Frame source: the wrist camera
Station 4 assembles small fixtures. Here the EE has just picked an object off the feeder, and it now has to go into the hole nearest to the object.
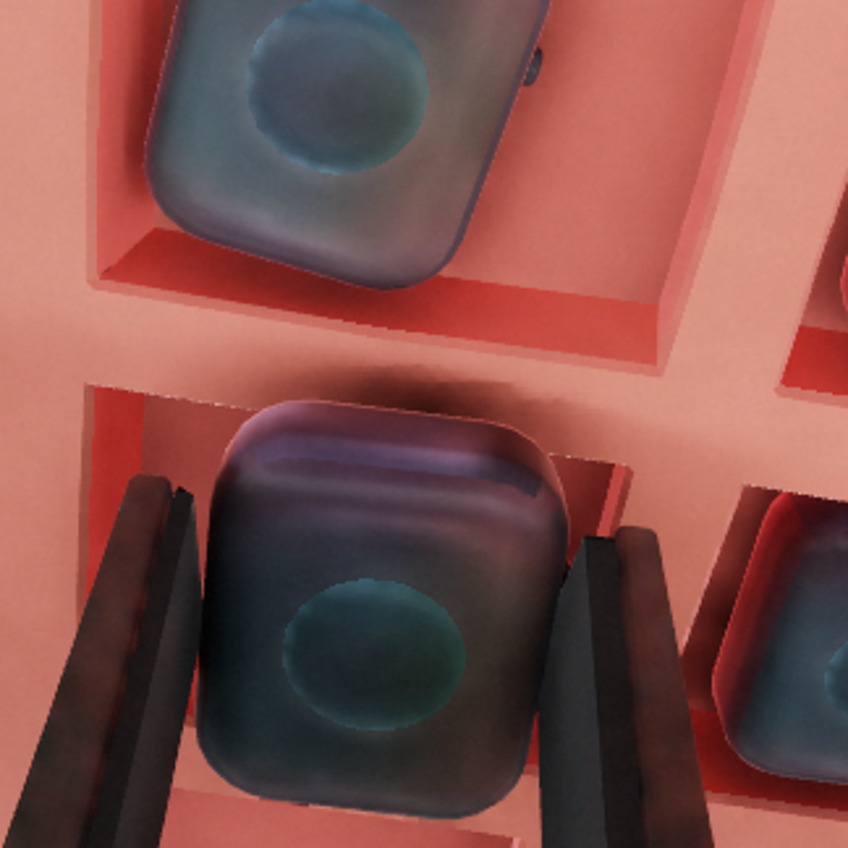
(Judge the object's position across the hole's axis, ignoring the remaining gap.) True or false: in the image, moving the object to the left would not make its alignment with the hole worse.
True
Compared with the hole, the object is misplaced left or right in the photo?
Right
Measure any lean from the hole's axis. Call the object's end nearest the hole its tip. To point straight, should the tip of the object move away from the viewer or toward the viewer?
toward
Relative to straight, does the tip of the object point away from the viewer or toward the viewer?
away
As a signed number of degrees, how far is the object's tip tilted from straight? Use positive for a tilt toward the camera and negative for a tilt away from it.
-6°
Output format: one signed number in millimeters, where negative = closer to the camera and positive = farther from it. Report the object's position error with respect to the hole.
-13.0
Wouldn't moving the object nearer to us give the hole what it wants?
No
